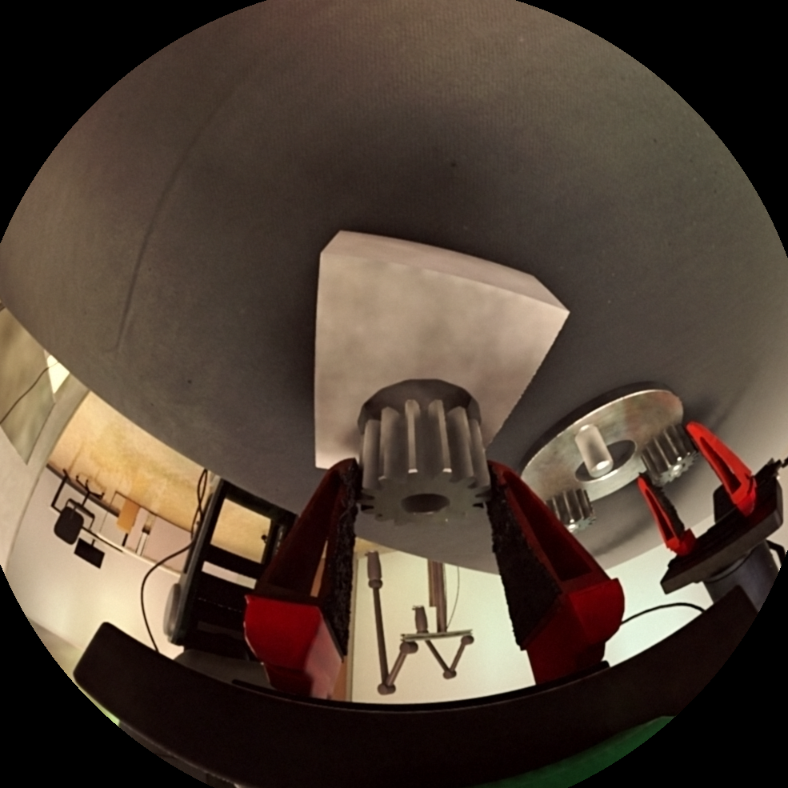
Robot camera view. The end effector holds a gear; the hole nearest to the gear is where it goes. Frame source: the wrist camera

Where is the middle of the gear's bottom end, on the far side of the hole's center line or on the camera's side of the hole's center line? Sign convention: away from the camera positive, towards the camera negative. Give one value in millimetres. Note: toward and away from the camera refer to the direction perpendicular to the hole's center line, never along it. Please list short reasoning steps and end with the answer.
Leading end at (421, 440), hole at (420, 426)
Gap along the axis ≈ 2.6 mm
Pushed straight in, it lands at (420, 434)
Its miss has a component of 8.1 px away from the camera
Scale that way ≈ 1.79 px/mm
Offset = 8.1 / 1.79 = 4.5 mm
Answer: 4.5
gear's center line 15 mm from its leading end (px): (423, 476)
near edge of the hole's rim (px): (416, 378)
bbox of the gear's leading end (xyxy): [362, 398, 479, 470]
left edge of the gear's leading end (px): (362, 443)
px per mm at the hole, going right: 2.8
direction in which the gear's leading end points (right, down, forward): [0.02, -0.72, 0.69]
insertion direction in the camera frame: [0.01, -0.71, 0.71]
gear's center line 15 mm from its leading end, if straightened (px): (423, 476)
